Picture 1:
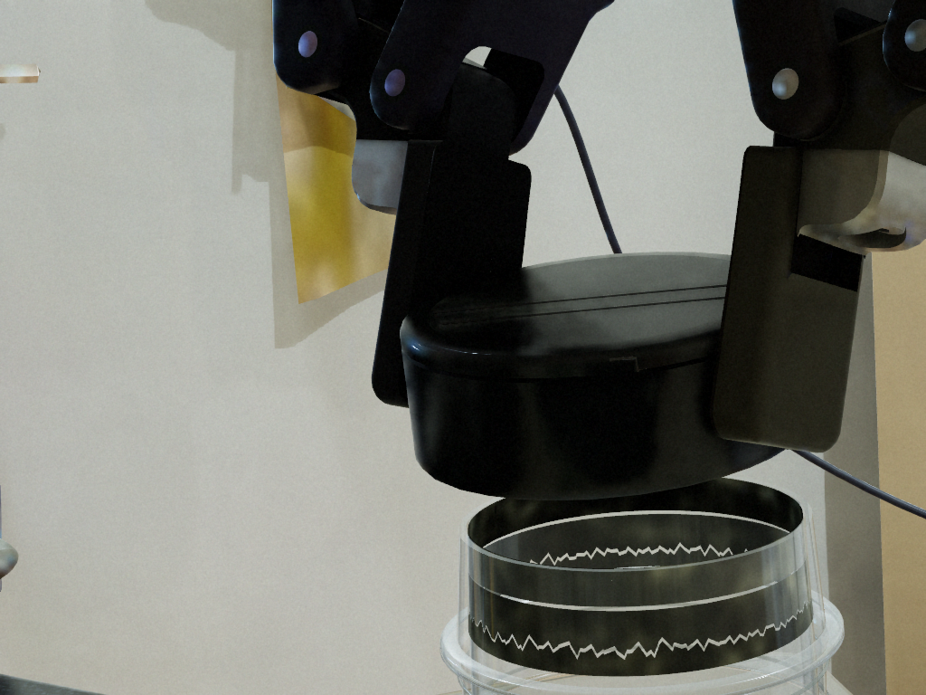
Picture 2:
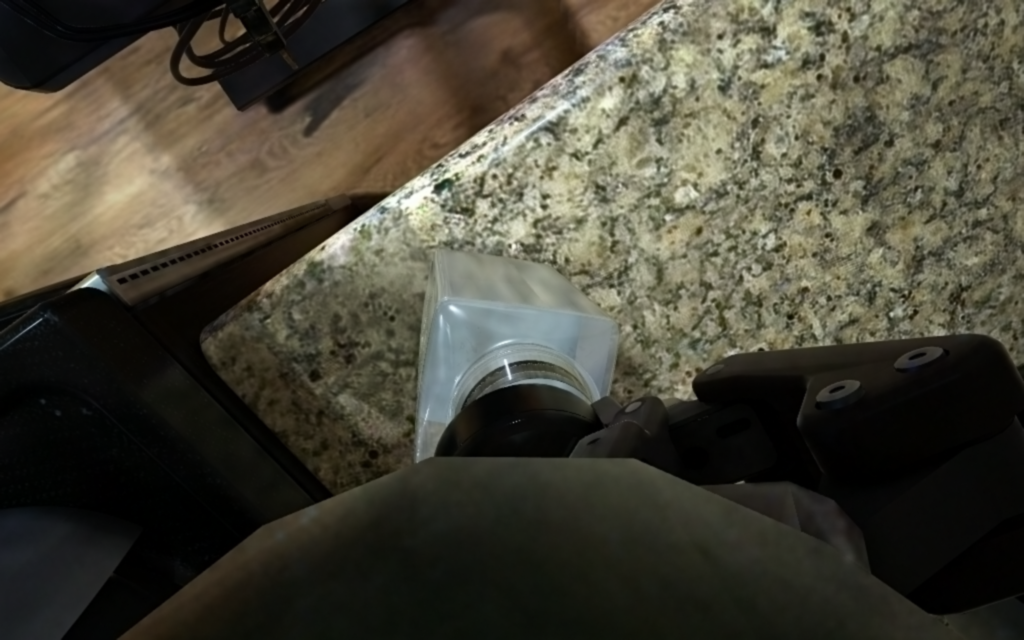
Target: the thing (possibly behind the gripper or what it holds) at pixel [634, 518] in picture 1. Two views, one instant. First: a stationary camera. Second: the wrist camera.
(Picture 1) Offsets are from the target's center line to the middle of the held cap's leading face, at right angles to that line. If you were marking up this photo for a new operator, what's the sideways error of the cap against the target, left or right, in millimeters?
Left, 2.5 mm
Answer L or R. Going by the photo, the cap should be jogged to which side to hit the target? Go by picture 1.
R
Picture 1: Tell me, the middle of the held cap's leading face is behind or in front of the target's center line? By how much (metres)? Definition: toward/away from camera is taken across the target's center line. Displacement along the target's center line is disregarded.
behind, 0.0049 m
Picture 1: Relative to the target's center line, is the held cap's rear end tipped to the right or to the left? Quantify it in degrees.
left, 2.7 degrees
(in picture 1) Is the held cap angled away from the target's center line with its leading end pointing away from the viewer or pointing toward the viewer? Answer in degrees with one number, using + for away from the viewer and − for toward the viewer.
3.2
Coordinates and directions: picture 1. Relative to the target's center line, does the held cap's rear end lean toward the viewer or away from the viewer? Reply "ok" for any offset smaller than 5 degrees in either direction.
ok
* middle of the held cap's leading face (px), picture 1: [612, 434]
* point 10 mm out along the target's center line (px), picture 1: [630, 447]
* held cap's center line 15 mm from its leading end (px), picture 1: [600, 330]
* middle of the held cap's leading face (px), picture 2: [522, 463]
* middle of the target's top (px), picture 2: [534, 444]
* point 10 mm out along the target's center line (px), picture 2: [540, 460]
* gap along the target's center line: 0.0107 m
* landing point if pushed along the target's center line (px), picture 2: [517, 446]
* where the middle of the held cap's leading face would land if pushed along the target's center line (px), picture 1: [616, 509]
